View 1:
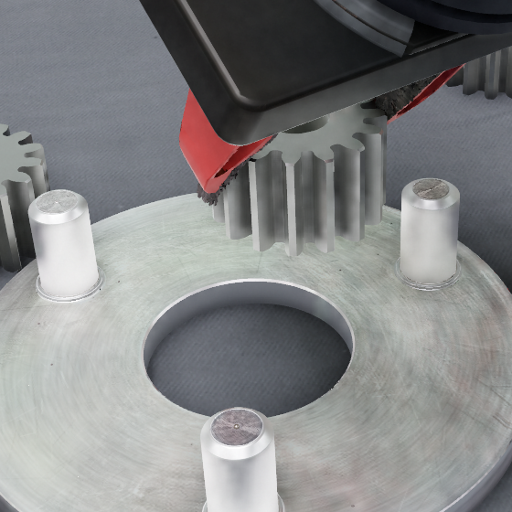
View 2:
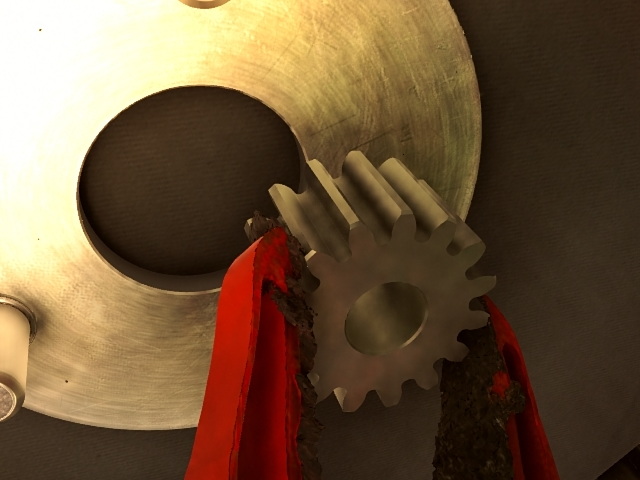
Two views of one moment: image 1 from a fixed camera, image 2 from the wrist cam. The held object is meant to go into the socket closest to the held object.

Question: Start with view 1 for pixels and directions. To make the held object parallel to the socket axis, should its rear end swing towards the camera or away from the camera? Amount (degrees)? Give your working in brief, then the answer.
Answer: If it were straight, the held object would be seen about 55° from end-on
It's seen about 56° from end-on
Its rear end leans 56 - 55 = 1° away from the camera, so its leading end points towards the camera
=> Towards, 1 degree
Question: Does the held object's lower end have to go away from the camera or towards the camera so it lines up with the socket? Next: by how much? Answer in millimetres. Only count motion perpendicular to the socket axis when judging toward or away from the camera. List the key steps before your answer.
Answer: View 1: leading end at [299, 206], socket at [248, 344]
View 2: leading end at [341, 247], socket at [199, 197]
Let g be the gap along the axis, d the offset away from view 1's camera, and s the offset to the right in view 1
s ≈ 13.9 mm
In view 1 it looks 32.6 mm out along the axis: 0.76 g + 0.65 d - 0.02 s = 32.6
In view 2 it looks 23.8 mm across the axis (right is positive): 0.95 d + 0.32 s = 23.8
Solving: g = 25.8 mm, d = 20.4 mm
=> Towards, 20.4 mm
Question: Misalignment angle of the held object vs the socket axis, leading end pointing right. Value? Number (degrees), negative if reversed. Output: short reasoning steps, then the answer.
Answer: Leading end at [299, 206]
20 mm back along its center line: [296, 135]
If it were straight, that would be at [296, 136]
The difference has a component of 0.2 px right
At about 4.25 px/mm, that's 0.2 / 4.25 = 0.0 mm
Its rear end leans asin(0.0 / 20) = 0° that way
=> 0
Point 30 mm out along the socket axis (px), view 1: [241, 244]
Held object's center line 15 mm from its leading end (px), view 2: [366, 287]
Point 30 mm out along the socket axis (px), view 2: [222, 269]
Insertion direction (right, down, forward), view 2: [-0.28, -0.50, 0.82]
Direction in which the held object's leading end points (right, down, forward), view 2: [-0.29, -0.49, 0.82]
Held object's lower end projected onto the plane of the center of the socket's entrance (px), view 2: [306, 191]
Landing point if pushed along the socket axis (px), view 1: [301, 288]
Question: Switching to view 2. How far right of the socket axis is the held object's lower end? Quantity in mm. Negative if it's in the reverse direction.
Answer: 22.6
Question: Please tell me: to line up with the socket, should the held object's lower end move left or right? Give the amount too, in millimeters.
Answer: Left, 22.6 mm
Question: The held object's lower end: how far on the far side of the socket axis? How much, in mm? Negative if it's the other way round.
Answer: 10.1
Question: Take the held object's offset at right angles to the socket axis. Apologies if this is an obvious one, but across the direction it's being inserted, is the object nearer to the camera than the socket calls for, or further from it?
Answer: further
